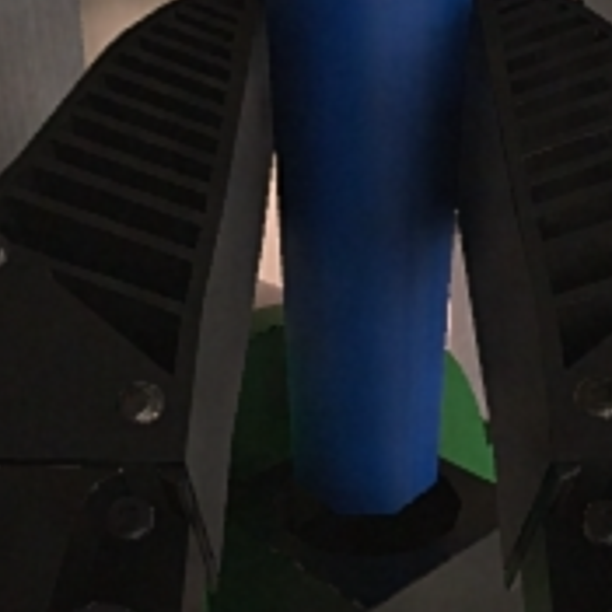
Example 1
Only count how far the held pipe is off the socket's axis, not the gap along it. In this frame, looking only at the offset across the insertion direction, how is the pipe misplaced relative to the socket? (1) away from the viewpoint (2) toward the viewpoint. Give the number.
1
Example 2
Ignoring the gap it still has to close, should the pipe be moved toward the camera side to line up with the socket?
Yes
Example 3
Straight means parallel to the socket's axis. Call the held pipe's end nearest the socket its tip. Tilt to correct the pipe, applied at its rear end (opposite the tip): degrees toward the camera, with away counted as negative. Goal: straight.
-15°
